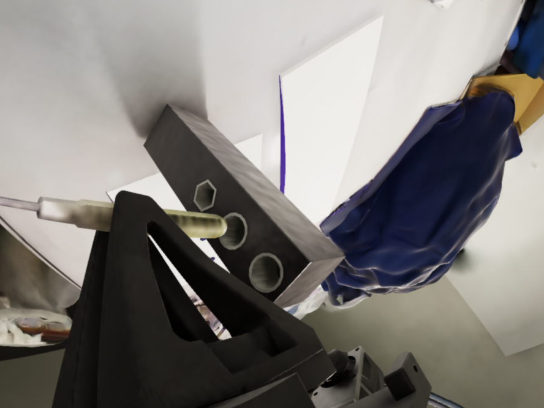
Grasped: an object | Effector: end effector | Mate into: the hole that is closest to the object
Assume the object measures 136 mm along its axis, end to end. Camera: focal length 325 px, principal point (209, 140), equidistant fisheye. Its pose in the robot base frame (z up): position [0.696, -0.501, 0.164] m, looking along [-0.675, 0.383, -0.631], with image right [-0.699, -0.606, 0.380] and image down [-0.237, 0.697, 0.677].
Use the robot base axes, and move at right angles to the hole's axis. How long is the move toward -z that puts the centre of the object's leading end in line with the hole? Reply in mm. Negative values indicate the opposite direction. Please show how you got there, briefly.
Move toward the bottom of the picture ≈ 1.8 mm, along [0.00, 0.61, 0.79]
Move further from the camera ≈ -2.1 mm, along [0.00, 0.79, -0.61]
z: 1.8 × 0.79 + -2.1 × -0.61 = 2.7 mm
Answer: -2.7
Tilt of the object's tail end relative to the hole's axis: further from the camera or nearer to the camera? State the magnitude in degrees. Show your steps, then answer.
If it were straight, the object would be seen about 42° from end-on
It's seen about 39° from end-on
Its tail end leans 42 - 39 = 3° nearer to the camera, so its leading end points further from the camera
Answer: 3° nearer
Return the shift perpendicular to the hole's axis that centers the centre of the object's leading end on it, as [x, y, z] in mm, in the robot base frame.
[0.0, -0.6, 2.7]
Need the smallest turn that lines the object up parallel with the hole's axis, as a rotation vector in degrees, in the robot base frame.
[0, 2, 2]
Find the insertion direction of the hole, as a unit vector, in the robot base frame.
[-1.00, 0.00, 0.00]
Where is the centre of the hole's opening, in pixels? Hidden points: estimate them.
(232, 231)
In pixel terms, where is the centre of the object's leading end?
(221, 226)
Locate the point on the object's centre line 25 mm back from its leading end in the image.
(183, 224)
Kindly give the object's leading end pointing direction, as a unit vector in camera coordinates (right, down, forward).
[0.66, 0.24, 0.71]
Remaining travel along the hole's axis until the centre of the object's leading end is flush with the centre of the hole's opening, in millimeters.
5.7 mm
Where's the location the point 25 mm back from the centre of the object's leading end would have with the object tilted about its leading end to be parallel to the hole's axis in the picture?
(181, 223)
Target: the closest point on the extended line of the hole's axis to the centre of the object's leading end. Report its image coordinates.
(224, 230)
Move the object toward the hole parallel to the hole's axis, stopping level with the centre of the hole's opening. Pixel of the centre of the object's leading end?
(229, 227)
